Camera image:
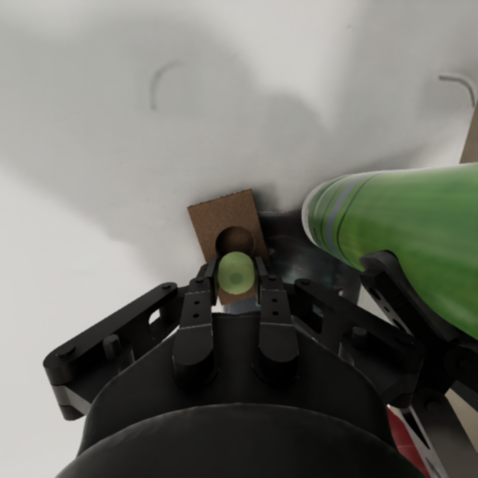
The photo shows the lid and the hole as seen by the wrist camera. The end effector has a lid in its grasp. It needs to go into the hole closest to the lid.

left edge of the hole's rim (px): [215, 249]
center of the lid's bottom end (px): [236, 267]
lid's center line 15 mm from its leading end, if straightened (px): [237, 275]

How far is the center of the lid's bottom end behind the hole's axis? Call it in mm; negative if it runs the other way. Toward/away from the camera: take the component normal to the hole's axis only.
17.3

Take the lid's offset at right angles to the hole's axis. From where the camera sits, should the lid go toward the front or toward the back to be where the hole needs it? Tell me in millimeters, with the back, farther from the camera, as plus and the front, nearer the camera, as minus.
-17.3 mm
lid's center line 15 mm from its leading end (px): [236, 276]
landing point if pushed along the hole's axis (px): [235, 265]
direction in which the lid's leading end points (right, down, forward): [-0.02, -0.32, 0.95]

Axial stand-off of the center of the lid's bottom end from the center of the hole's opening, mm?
Unclear at this size: about 0 to 11 mm. A closer look would settle it.
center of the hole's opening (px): [235, 245]
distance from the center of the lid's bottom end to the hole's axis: 17.5 mm
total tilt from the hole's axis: 5 degrees
